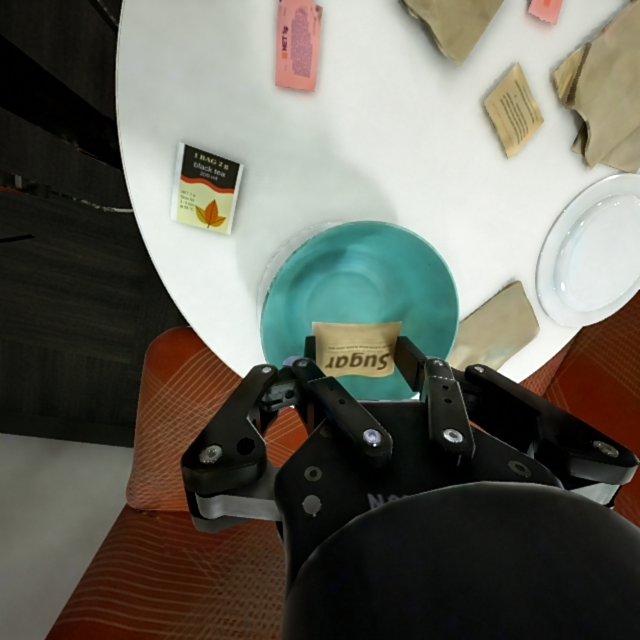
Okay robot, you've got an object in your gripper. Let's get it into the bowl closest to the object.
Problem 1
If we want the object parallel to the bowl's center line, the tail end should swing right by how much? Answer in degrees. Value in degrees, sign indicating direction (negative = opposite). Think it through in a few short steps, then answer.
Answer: Leading end at (354, 352)
10 mm back along its center line: (356, 359)
If it were straight, that would be at (358, 358)
The difference has a component of 1.7 px left
At about 1.38 px/mm, that's 1.7 / 1.38 = 1.2 mm
Its tail end leans asin(1.2 / 10) = 7° that way, so its leading end points right
=> 7
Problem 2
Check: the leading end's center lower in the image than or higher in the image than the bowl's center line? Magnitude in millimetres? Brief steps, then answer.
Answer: Leading end at (354, 352), bowl at (366, 331)
Gap along the axis ≈ 20.5 mm
Pushed straight in, it lands at (347, 342)
Its miss has a component of 9.5 px down in the image
Scale that way ≈ 1.13 px/mm
Offset = 9.5 / 1.13 = 8.4 mm
=> lower, 8.4 mm
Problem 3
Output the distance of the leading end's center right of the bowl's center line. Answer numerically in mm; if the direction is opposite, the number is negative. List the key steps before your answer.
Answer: Leading end at (354, 352), bowl at (366, 331)
Gap along the axis ≈ 20.5 mm
Pushed straight in, it lands at (347, 342)
Its miss has a component of 19.0 px left
Scale that way ≈ 1.17 px/mm
Offset = 19.0 / 1.17 = 16.2 mm
=> -16.2
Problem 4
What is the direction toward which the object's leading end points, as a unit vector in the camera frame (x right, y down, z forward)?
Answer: [-0.03, -0.35, 0.94]
